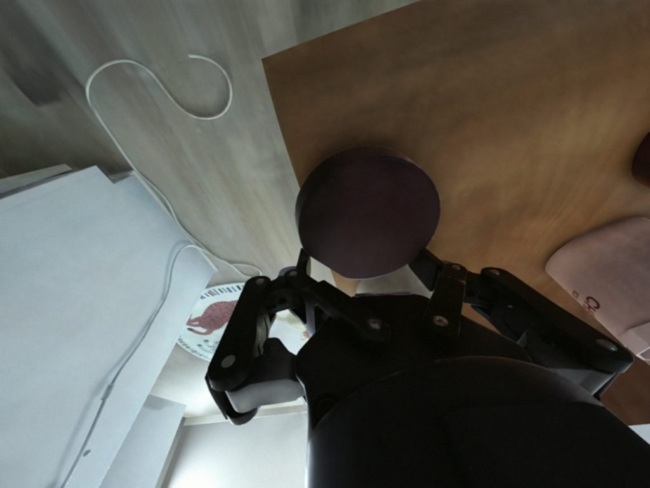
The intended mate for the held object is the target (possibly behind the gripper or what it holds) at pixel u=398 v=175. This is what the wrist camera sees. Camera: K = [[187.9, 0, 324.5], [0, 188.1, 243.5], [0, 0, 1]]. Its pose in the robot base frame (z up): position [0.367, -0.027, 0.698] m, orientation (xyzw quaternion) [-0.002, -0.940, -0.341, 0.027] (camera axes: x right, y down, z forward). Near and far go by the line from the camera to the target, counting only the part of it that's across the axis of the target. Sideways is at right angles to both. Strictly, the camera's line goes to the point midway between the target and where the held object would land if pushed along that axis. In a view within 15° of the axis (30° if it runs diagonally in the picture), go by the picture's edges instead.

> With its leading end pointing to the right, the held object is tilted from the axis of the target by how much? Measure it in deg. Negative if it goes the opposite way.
+1

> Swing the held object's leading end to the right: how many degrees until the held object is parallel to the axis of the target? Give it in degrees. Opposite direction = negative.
-1

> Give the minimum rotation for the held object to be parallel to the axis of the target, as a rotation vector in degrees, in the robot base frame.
[2, 0, 0]

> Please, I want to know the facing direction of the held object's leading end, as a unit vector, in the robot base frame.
[0.00, -0.03, -1.00]

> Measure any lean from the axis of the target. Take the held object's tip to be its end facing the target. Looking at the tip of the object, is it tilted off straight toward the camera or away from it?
Toward

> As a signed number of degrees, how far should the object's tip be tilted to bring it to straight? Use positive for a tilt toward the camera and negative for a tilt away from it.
-2°

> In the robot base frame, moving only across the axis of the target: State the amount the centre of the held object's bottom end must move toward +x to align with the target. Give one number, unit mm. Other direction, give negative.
-27.2

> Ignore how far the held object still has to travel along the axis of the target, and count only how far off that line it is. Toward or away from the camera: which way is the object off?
Away from the camera
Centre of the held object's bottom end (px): (359, 219)
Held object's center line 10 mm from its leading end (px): (362, 227)
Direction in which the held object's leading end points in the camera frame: [-0.05, -0.67, 0.74]
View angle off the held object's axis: 37 degrees
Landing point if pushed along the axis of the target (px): (356, 209)
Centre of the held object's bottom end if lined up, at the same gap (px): (406, 183)
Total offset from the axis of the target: 38.6 mm
